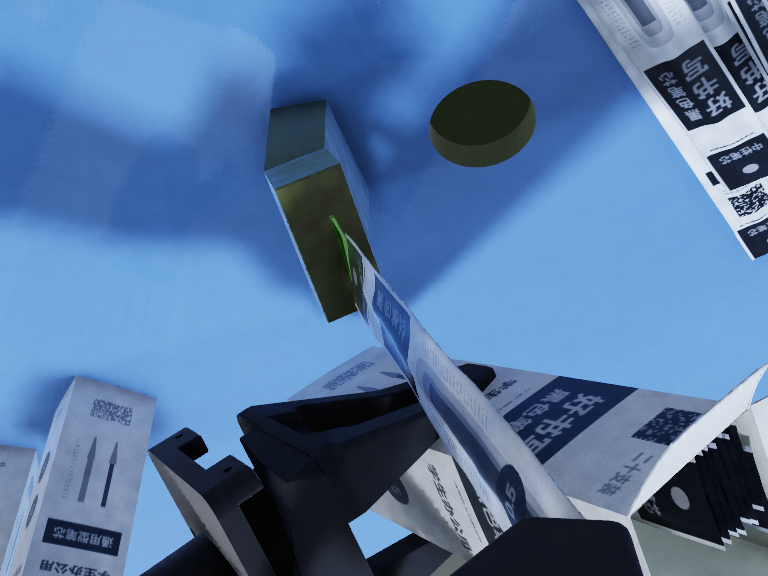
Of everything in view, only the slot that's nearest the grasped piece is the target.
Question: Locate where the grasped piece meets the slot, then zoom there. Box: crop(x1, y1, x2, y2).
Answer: crop(280, 220, 520, 460)
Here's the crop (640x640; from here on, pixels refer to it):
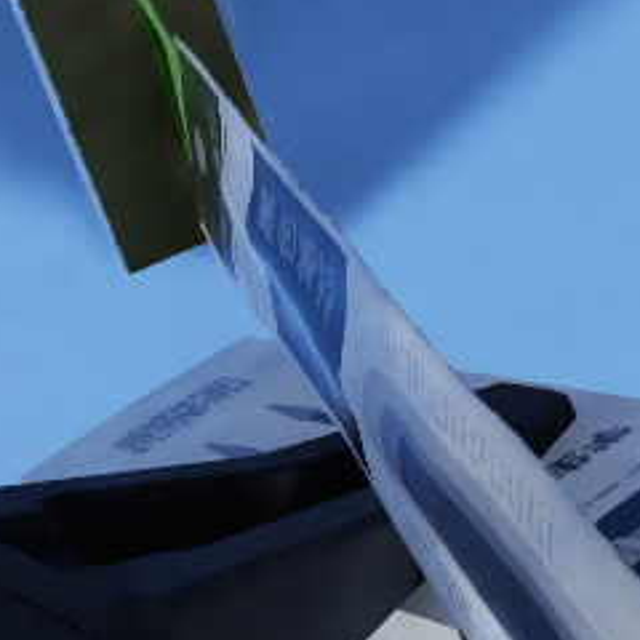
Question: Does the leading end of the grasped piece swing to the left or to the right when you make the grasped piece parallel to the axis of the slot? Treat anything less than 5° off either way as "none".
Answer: none
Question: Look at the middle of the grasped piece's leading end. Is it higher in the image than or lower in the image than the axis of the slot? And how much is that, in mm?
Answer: 3.4 mm lower
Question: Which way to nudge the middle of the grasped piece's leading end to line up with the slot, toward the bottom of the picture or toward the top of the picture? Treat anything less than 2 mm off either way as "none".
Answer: Up
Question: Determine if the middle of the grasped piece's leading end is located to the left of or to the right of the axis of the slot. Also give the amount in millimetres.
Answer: 0.6 mm left
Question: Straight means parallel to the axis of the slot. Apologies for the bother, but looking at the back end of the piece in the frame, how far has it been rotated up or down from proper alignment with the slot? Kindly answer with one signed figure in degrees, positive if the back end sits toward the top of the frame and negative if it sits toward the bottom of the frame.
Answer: +3.0°
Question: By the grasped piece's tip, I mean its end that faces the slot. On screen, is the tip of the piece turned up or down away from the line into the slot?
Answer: down
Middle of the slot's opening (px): (183, 93)
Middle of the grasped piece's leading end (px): (188, 132)
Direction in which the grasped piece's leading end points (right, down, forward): [-0.24, -0.30, 0.92]
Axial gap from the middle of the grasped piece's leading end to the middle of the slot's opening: 5.1 mm
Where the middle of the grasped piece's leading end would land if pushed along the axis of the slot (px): (179, 119)
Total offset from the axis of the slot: 3.4 mm
